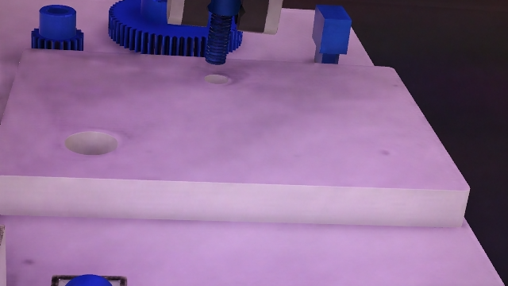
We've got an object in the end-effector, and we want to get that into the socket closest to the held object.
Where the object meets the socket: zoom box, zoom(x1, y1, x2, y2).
zoom(150, 0, 290, 140)
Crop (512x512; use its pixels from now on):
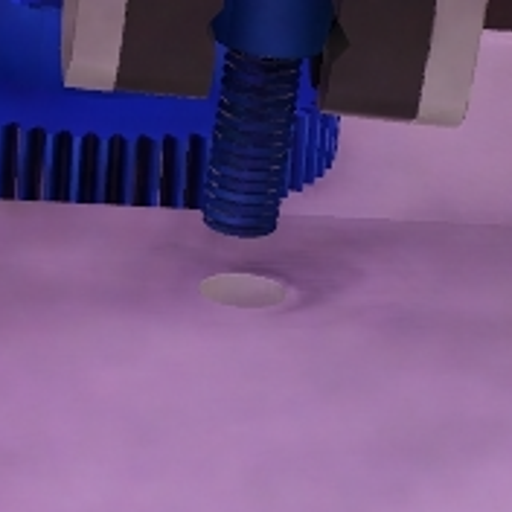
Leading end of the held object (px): x=238, y=222
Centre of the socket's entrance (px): x=243, y=289
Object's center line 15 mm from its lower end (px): x=257, y=87
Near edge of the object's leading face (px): x=237, y=237
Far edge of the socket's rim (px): x=244, y=273
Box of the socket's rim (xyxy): [200, 273, 286, 306]
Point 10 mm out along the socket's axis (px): x=250, y=200
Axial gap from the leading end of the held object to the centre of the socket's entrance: 6.1 mm
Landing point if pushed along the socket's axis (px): x=233, y=276
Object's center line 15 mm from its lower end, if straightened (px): x=249, y=86
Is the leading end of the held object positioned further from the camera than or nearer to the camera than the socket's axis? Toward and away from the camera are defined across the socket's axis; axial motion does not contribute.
Further
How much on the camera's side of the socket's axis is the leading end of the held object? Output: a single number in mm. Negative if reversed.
-3.4
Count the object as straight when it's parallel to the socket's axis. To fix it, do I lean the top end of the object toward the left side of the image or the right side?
Left side
